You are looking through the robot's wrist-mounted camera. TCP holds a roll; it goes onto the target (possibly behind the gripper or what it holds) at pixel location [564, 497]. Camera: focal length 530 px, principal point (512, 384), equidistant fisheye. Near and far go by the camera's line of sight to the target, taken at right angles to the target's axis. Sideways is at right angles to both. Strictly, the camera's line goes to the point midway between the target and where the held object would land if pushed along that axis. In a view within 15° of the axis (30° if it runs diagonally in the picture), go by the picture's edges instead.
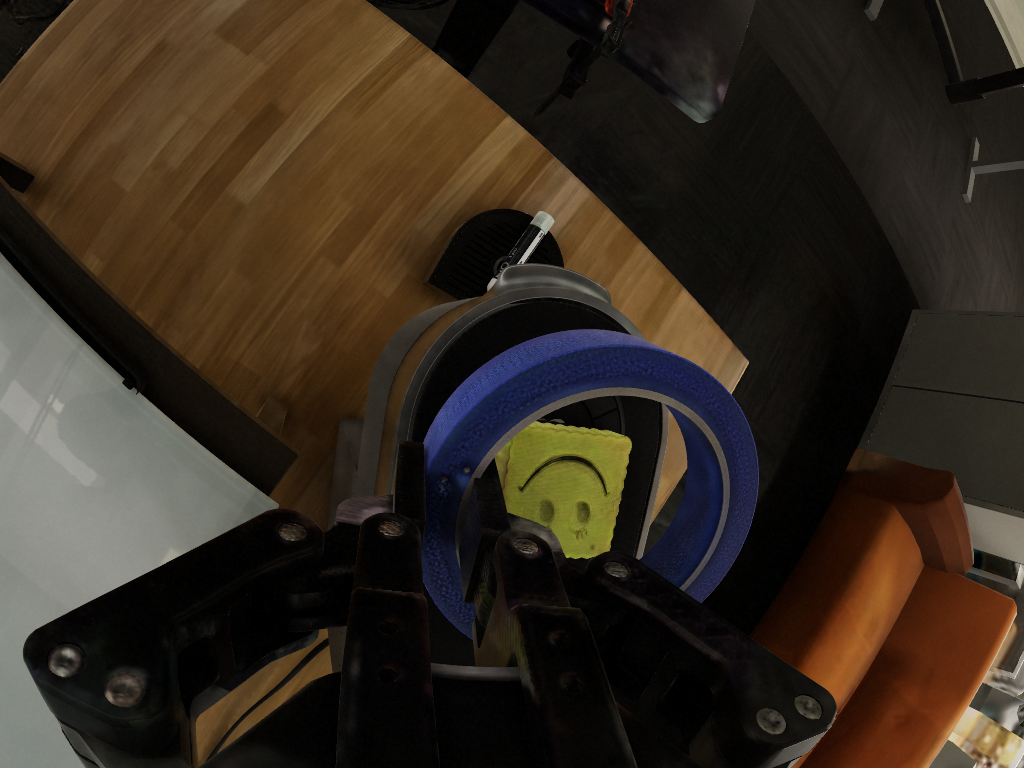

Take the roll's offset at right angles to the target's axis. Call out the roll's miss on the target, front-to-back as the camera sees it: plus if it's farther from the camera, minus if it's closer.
-12 mm
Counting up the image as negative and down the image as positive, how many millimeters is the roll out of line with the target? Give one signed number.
-4 mm
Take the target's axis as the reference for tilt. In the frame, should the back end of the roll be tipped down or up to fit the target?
up
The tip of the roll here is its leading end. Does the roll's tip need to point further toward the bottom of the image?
Yes
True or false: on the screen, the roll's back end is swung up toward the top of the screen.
False
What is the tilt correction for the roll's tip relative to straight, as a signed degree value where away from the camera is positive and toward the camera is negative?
-4°
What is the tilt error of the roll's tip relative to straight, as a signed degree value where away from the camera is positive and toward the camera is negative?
+4°
